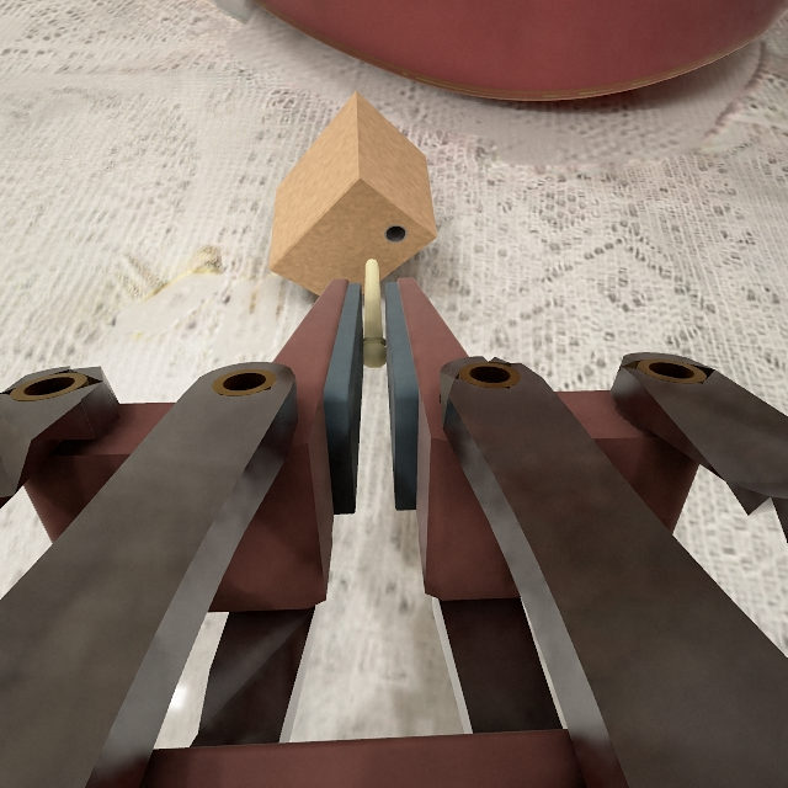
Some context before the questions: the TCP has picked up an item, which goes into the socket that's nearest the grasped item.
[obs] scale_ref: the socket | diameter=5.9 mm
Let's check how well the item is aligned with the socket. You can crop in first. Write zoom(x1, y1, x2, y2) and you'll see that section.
zoom(260, 160, 470, 370)
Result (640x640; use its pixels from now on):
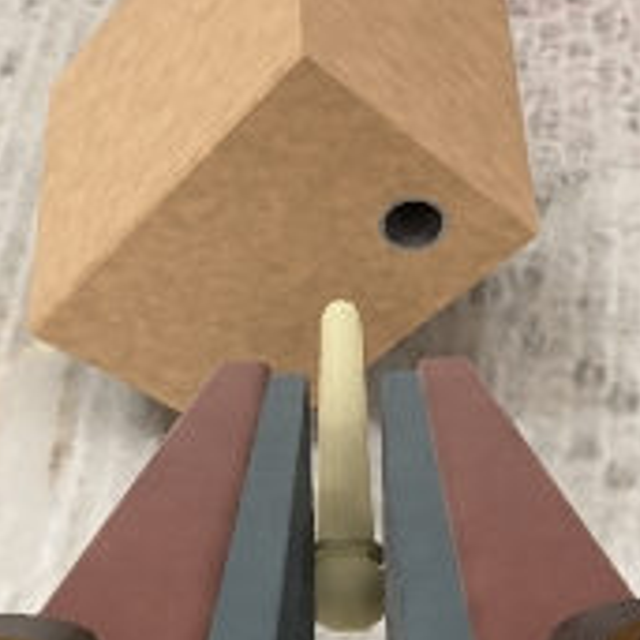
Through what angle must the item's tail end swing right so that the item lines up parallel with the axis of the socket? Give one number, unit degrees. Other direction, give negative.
2
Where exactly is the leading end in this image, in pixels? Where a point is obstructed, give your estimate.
[340, 307]
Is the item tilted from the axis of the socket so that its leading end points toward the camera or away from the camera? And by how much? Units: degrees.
13 degrees toward
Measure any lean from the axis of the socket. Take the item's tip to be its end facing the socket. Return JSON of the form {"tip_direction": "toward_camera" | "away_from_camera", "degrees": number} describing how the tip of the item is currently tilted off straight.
{"tip_direction": "toward_camera", "degrees": 13}
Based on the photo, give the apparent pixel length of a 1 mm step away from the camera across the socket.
7.9
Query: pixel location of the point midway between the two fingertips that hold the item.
[347, 496]
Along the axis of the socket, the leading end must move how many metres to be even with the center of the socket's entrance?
0.0156 m
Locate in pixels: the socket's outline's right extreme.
[443, 222]
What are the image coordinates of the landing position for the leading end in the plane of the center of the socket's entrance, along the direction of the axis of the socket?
[334, 183]
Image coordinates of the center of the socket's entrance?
[413, 224]
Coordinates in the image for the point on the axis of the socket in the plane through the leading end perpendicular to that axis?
[423, 346]
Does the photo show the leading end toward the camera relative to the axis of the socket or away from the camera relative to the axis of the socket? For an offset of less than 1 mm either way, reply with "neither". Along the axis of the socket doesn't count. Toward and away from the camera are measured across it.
Toward
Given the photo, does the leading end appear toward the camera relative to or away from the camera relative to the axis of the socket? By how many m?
0.0056 m toward
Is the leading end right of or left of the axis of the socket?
Left
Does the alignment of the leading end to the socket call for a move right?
Yes
